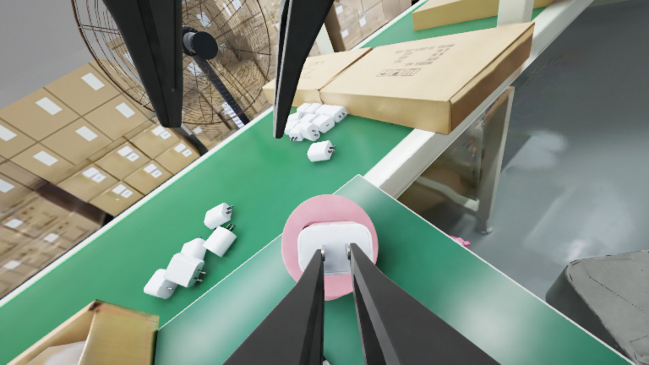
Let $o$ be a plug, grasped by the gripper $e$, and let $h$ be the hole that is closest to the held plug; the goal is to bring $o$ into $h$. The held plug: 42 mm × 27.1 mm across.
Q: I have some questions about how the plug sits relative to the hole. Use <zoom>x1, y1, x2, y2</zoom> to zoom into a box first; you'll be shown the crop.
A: <zoom>270, 180, 380, 290</zoom>
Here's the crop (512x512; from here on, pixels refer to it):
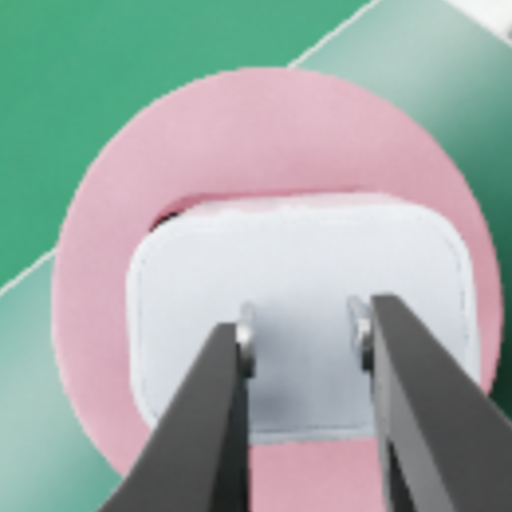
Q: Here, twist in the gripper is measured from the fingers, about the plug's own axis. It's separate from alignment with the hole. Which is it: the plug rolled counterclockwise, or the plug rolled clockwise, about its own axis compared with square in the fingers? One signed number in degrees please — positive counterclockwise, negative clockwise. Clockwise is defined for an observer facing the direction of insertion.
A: 1
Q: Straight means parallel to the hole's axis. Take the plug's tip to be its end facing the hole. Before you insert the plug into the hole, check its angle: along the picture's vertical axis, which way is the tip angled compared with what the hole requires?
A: Up
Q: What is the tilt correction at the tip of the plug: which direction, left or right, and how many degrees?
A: Left, 12°
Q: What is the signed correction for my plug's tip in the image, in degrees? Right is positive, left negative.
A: -12°
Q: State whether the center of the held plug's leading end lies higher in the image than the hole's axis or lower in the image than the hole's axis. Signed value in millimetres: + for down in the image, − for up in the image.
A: -0.2
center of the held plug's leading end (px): x=296, y=280
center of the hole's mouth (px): x=287, y=286
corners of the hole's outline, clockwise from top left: x=142, y=196, x=406, y=184, x=433, y=376, x=150, y=402
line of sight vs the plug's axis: 7°
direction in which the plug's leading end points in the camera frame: [0.03, 0.14, 0.99]
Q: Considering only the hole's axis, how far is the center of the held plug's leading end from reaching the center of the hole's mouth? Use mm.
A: Hard to tell when looking along the axis: probably 4 to 22 mm. A side view would settle it.
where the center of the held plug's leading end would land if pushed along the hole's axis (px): x=286, y=284
